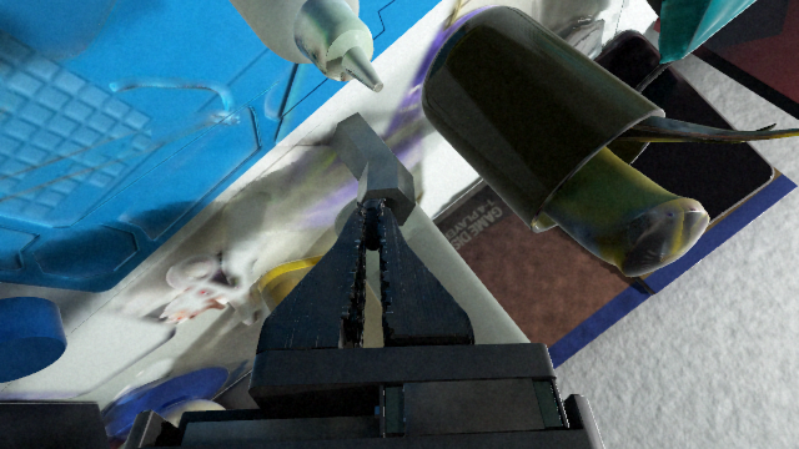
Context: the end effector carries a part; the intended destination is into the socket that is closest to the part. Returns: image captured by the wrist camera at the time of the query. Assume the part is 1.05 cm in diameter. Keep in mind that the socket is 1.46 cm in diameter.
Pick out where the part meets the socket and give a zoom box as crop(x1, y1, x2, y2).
crop(280, 130, 450, 300)
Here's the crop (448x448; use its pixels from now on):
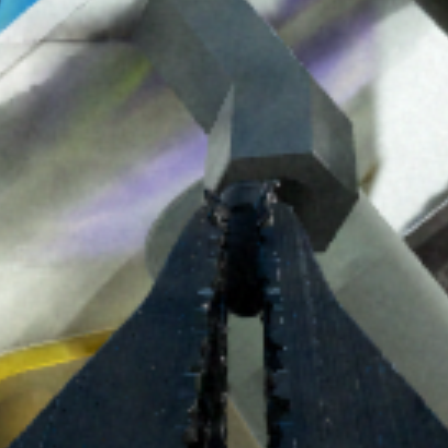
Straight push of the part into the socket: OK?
Not yet. Swing the part's tail end 10° farther from the camera, pivoting on its leading end. Shift the part 5.5 mm right and 8.0 mm farther from the camera. Then guide it straight in.
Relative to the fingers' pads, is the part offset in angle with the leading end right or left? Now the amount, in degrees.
1° right
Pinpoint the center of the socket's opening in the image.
(279, 207)
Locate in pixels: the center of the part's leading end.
(248, 205)
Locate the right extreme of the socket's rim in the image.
(319, 208)
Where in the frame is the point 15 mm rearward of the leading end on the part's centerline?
(246, 253)
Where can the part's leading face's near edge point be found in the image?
(248, 179)
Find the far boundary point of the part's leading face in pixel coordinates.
(248, 231)
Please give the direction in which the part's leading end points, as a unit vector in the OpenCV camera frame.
[-0.03, -0.55, 0.84]
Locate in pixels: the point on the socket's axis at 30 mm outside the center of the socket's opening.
(279, 328)
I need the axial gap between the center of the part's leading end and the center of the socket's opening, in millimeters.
8.8
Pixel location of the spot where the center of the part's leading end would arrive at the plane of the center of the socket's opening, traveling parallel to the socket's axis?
(249, 173)
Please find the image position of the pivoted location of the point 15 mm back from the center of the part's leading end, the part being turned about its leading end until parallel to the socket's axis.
(246, 266)
